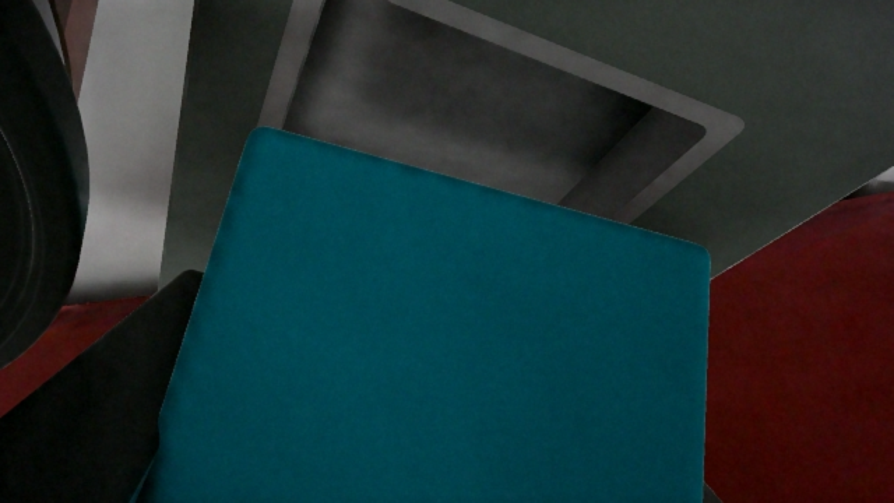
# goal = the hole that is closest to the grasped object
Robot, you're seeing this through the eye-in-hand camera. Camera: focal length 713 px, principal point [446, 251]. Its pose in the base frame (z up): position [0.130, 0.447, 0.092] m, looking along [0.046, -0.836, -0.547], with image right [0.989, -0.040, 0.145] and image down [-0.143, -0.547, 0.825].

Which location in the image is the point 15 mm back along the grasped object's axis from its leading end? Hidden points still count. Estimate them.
[404, 395]
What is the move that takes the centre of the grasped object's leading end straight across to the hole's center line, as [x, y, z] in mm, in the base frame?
[-0.6, -3.0, -0.2]
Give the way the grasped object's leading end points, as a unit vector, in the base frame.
[0.33, 0.18, -0.93]
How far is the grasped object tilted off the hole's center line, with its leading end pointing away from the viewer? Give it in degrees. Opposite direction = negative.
-11
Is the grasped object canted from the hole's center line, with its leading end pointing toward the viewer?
Yes
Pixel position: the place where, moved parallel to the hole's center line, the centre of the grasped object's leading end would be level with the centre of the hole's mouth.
[453, 159]
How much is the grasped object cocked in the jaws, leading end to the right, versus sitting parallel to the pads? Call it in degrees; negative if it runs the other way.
1
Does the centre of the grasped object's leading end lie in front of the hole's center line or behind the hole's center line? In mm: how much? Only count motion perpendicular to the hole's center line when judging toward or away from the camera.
3.1 mm in front
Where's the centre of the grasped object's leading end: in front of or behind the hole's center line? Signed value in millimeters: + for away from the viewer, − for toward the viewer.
-3.1
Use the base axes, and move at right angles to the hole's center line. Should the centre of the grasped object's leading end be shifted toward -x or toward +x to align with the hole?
-x
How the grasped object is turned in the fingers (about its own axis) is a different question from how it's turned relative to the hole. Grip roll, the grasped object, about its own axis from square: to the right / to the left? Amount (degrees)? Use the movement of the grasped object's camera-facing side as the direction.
6° left
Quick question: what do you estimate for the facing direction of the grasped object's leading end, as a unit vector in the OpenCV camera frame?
[0.19, -0.91, 0.37]
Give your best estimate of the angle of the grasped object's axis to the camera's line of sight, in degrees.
69
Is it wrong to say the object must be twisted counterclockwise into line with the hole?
Yes
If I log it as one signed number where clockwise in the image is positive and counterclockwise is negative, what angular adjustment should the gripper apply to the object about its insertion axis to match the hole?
6°
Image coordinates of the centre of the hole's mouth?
[448, 174]
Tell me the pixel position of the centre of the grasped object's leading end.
[433, 260]
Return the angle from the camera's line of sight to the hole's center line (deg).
52
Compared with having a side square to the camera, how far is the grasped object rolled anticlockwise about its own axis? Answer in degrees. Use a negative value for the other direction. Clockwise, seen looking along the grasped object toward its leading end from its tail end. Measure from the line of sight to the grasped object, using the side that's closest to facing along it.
-9
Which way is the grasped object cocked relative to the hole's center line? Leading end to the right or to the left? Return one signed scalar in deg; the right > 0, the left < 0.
1
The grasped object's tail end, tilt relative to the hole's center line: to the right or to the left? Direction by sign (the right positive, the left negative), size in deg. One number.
-1
